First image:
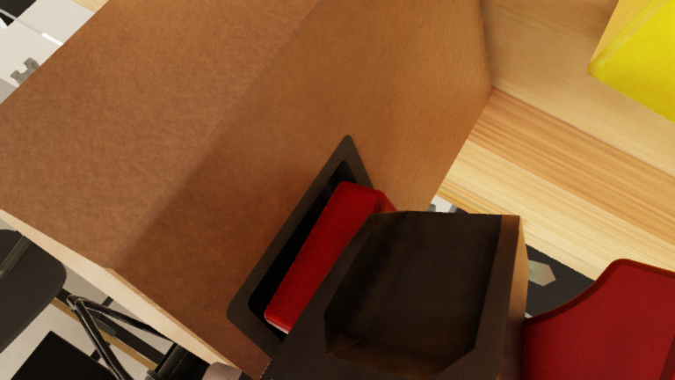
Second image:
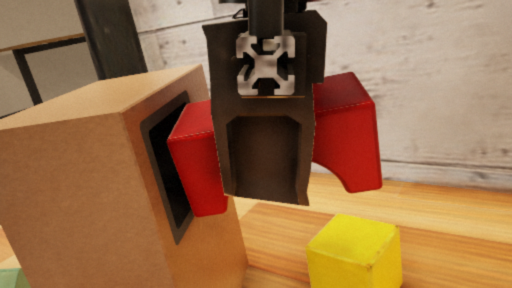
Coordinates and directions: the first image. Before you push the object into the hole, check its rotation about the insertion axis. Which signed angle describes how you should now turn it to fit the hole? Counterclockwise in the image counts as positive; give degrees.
-7°
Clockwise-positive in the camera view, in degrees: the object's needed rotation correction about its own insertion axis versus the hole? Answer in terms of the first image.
7°
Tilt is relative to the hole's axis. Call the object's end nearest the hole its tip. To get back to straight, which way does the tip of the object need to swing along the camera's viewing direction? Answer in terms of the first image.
Toward the camera
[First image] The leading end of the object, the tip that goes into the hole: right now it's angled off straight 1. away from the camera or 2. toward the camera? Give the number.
1
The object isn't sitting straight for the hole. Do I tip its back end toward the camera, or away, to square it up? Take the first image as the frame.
Away
